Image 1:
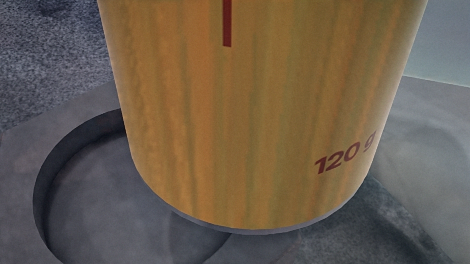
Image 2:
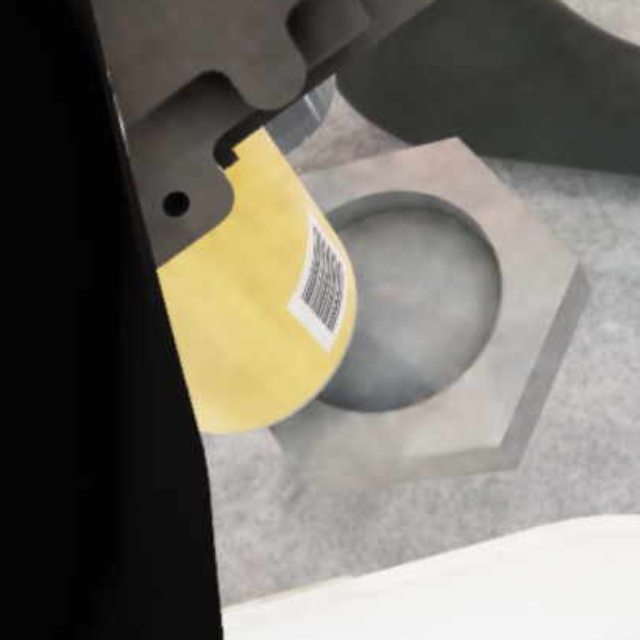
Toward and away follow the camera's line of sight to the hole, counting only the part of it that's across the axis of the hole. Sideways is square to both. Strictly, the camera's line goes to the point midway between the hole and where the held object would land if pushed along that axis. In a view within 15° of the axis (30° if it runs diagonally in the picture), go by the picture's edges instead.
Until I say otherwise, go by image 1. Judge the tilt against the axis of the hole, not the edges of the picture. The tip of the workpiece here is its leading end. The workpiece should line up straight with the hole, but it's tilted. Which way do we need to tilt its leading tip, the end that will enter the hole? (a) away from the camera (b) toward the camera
a
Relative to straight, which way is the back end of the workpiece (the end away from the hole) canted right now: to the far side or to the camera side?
Far side
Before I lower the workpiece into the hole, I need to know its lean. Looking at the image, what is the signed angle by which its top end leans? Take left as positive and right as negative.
2.3°
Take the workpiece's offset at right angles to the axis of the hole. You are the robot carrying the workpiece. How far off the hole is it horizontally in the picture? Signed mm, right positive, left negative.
+32.4 mm
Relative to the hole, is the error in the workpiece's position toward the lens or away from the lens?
Toward the lens
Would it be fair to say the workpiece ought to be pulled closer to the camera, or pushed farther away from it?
pushed
